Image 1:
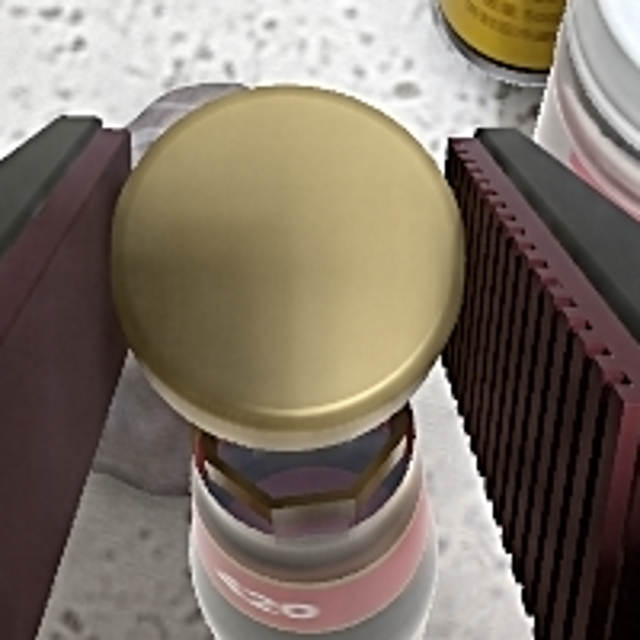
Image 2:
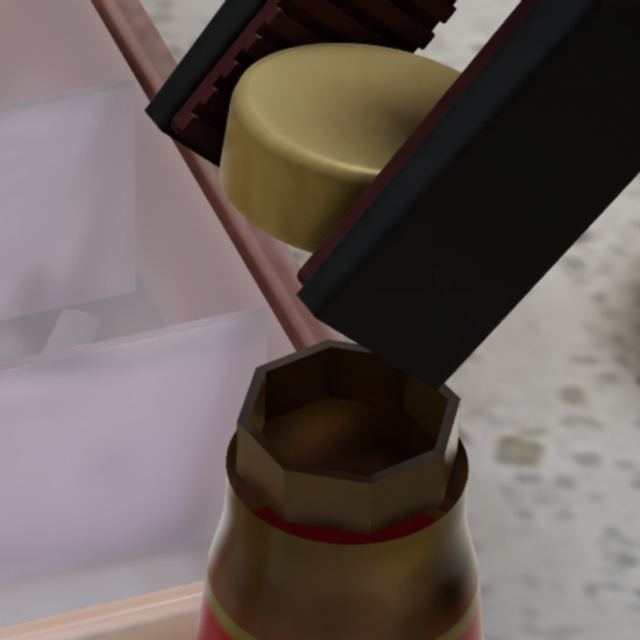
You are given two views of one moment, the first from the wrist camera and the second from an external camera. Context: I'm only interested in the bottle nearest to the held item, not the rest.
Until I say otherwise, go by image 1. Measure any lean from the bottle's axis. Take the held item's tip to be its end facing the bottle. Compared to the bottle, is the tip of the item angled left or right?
Left.
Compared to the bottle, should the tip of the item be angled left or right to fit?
Right.
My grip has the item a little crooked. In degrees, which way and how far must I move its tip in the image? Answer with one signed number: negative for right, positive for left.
-2.6°
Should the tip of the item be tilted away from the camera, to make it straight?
No
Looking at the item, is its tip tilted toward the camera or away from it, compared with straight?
away
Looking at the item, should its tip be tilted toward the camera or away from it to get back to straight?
toward
